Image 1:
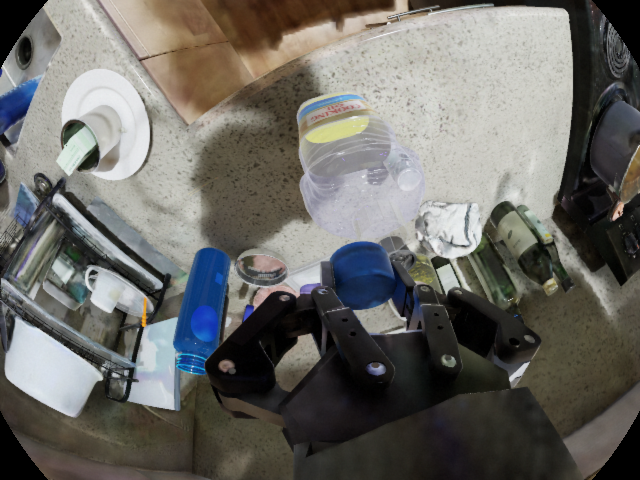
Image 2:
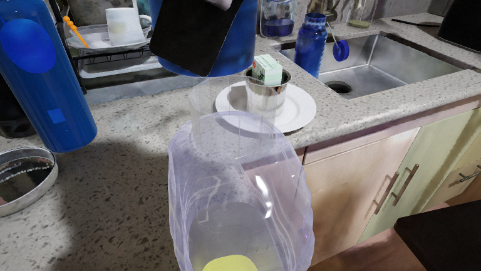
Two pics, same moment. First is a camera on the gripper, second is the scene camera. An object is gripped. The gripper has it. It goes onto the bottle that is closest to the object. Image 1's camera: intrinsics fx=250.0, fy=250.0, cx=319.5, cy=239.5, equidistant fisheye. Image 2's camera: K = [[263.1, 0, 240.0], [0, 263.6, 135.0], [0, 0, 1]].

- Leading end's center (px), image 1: (358, 261)
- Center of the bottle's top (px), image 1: (384, 239)
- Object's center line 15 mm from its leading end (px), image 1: (361, 279)
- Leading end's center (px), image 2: (207, 59)
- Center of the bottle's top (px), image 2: (233, 94)
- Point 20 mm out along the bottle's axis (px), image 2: (233, 45)
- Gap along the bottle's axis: 7.0 mm
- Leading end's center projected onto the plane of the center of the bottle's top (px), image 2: (208, 73)
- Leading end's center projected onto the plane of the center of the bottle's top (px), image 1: (356, 253)

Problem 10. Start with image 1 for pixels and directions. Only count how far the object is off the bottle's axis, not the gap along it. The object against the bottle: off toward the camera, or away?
away

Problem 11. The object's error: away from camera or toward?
Away from the camera.

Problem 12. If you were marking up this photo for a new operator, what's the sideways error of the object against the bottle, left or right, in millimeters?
Left, 21.2 mm

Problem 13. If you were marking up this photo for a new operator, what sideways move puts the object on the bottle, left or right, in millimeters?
Right, 21.2 mm

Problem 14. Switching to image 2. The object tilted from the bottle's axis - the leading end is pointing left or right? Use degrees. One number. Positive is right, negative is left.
-1

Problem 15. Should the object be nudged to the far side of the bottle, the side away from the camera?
No

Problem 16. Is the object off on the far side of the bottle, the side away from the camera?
Yes
